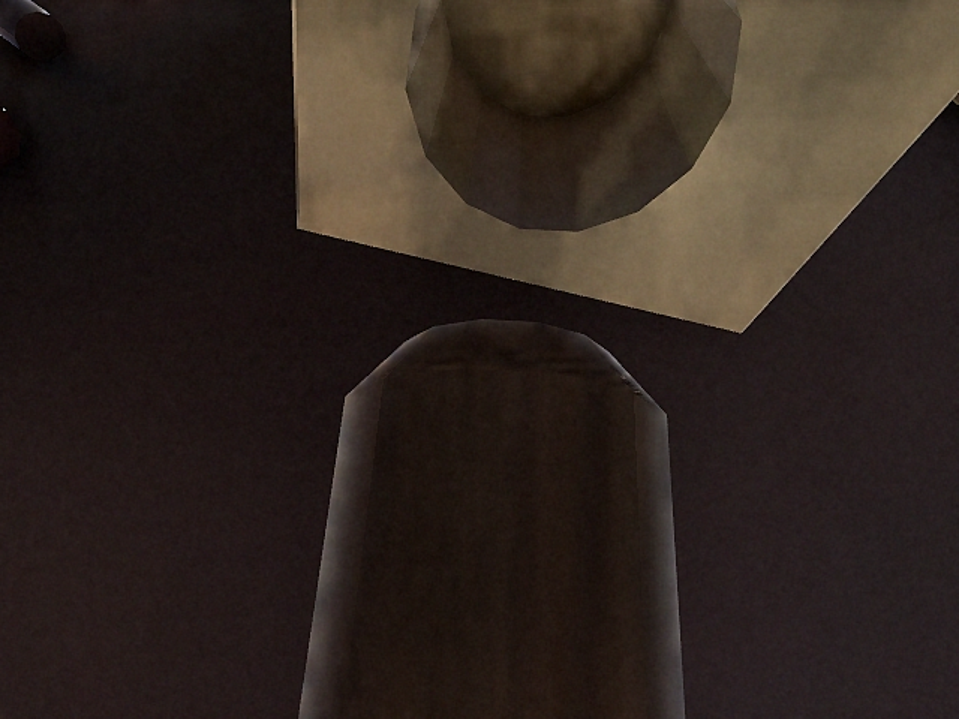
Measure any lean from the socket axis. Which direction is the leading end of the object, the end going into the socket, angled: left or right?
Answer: right
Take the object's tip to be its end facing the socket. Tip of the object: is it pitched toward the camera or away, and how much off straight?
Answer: Toward, 21°
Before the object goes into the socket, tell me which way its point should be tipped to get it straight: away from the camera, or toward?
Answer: Away
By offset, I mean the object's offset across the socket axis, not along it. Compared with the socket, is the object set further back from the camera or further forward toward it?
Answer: Further back
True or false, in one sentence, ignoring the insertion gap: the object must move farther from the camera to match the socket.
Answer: False, it must not move farther from the camera.
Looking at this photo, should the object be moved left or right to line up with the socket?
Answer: It should be moved right.
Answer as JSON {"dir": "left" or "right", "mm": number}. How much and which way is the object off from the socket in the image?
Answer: {"dir": "left", "mm": 6}
